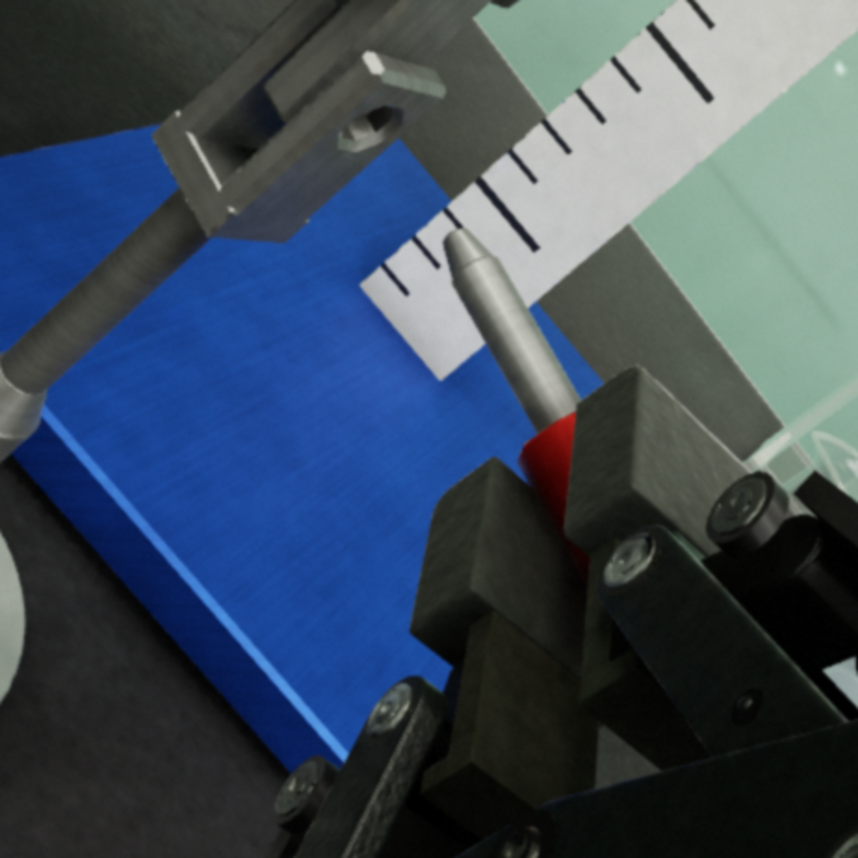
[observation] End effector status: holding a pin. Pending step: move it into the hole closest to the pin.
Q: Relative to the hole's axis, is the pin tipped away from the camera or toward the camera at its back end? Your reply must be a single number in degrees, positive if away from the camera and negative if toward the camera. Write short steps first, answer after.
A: Leading end at (453, 234)
20 mm back along its center line: (557, 413)
If it were straight, that would be at (558, 411)
The difference has a component of 0.4 px away from the camera
At about 2.54 px/mm, that's 0.4 / 2.54 = 0.2 mm
Its back end leans asin(0.2 / 20) = 1° that way, so its leading end points toward the camera
Answer: 1

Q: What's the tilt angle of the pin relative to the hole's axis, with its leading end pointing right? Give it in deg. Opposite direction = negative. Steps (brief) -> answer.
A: Leading end at (453, 234)
20 mm back along its center line: (557, 413)
If it were straight, that would be at (558, 411)
The difference has a component of 2.1 px left
At about 11.0 px/mm, that's 2.1 / 11.0 = 0.2 mm
Its back end leans asin(0.2 / 20) = 1° that way, so its leading end points right
Answer: 1

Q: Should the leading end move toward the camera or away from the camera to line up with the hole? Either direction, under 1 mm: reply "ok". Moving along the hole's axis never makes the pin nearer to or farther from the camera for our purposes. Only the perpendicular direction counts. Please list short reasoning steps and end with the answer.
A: Leading end at (453, 234), hole at (370, 128)
Gap along the axis ≈ 15.2 mm
Pushed straight in, it lands at (378, 107)
Its miss has a component of 14.4 px toward the camera
Scale that way ≈ 4.77 px/mm
Offset = 14.4 / 4.77 = 3.0 mm
Answer: away
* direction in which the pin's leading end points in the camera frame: [-0.50, -0.83, 0.22]
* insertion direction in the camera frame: [-0.51, -0.83, 0.23]
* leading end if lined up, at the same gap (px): (444, 253)
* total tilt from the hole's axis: 1°
